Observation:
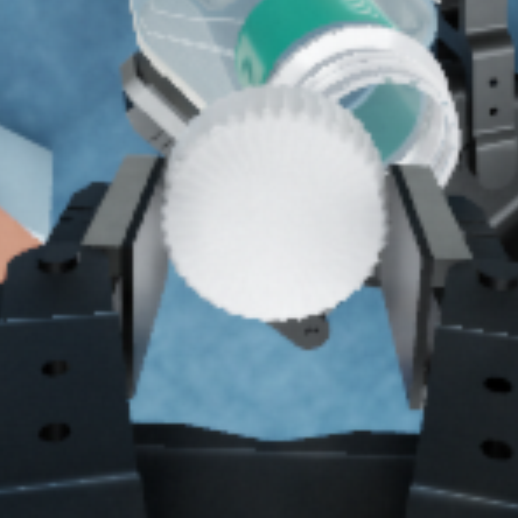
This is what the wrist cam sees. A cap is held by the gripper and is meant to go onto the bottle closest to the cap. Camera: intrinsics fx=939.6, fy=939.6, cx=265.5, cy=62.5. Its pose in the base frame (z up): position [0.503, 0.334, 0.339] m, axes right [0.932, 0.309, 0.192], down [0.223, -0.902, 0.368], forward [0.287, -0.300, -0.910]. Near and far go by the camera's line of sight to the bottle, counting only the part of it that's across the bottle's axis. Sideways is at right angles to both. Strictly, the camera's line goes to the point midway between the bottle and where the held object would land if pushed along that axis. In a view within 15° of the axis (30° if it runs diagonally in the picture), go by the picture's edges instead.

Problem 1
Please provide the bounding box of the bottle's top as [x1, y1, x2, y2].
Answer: [296, 75, 460, 226]
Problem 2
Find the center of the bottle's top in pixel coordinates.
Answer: [379, 152]
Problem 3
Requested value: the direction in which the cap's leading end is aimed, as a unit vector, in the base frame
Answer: [0.23, -0.04, -0.97]
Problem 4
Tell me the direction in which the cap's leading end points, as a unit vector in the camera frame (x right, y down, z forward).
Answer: [0.02, -0.27, 0.96]
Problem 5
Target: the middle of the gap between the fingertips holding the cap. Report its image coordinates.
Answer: [276, 229]
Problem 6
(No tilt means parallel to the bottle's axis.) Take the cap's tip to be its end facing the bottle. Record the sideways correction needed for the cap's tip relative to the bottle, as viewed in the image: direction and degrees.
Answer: Left, 8°
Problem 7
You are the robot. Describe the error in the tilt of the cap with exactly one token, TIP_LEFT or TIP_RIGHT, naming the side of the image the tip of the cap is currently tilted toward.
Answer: TIP_RIGHT
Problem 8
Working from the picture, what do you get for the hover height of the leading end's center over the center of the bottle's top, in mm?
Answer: 6.0
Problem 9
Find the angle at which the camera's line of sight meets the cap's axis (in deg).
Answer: 23
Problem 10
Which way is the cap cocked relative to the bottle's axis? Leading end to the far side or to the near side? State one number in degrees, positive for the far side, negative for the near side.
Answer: 11
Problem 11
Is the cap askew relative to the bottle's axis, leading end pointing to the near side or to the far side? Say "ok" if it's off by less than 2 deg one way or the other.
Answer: Far side
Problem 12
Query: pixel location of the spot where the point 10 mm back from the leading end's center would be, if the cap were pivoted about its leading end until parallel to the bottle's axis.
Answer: [287, 216]
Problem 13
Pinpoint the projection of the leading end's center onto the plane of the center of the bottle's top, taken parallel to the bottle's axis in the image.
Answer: [268, 169]
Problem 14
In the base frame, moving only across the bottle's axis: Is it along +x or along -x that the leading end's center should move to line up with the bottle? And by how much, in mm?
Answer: 18.8 mm +x
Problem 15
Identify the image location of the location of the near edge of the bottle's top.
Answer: [345, 85]
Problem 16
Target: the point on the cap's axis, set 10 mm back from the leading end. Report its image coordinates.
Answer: [274, 210]
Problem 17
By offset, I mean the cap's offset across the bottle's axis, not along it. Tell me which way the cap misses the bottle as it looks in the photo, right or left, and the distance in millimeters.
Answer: Left, 18.7 millimeters
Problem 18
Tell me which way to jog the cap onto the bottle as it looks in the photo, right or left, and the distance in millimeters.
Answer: Right, 18.7 millimeters
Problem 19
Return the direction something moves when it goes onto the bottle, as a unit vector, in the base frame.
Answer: [0.00, 0.00, -1.00]
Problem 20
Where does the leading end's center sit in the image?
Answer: [274, 185]
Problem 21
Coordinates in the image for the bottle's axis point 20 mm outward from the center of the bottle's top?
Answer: [417, 210]
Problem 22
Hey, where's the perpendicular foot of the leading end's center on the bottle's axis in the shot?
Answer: [389, 168]
